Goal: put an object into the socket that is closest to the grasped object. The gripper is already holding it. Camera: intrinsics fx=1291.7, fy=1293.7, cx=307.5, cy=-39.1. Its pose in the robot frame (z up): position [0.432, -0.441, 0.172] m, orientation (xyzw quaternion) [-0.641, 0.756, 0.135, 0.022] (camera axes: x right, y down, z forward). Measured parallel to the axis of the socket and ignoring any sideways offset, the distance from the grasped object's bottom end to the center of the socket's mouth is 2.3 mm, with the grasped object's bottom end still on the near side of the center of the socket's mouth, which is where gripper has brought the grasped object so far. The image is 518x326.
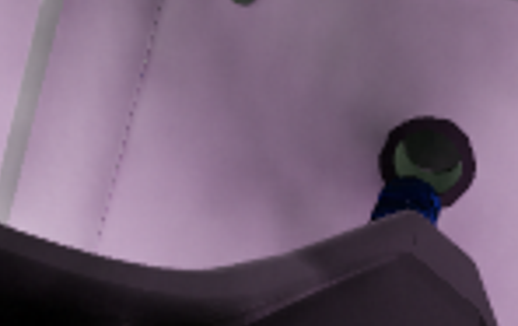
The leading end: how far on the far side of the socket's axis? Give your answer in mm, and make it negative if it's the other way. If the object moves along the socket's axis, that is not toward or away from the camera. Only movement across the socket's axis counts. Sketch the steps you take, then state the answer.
Leading end at (409, 203), socket at (427, 163)
Gap along the axis ≈ 2.3 mm
Pushed straight in, it lands at (412, 196)
Its miss has a component of 36.2 px further from the camera
Scale that way ≈ 7.38 px/mm
Offset = 36.2 / 7.38 = 4.9 mm
Final answer: 4.9

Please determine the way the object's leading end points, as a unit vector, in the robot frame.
[0.13, -0.06, -0.99]

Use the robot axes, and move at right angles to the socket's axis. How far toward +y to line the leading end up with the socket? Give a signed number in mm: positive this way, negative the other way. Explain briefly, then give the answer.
Move to the right ≈ 0.4 mm, along [-0.48, -0.88, 0.00]
Move further from the camera ≈ -4.9 mm, along [-0.88, 0.48, 0.00]
y: 0.4 × -0.88 + -4.9 × 0.48 = -2.7 mm
Final answer: -2.7

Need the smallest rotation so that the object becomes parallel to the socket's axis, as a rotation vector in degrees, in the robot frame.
[3, 8, 0]

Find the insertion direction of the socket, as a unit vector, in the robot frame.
[0.00, 0.00, -1.00]

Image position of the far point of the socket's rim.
(416, 194)

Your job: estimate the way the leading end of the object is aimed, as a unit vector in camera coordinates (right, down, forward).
[0.24, -0.31, 0.92]
